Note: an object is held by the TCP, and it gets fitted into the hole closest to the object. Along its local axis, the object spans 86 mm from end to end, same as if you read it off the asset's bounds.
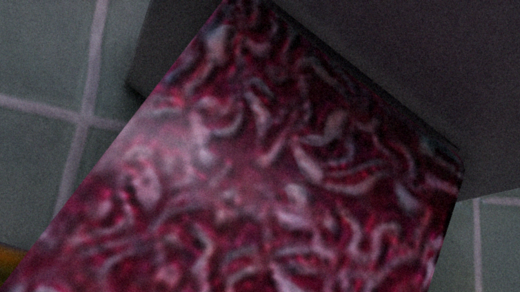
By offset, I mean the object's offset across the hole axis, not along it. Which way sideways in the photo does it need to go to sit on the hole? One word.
left
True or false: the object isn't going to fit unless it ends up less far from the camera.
False
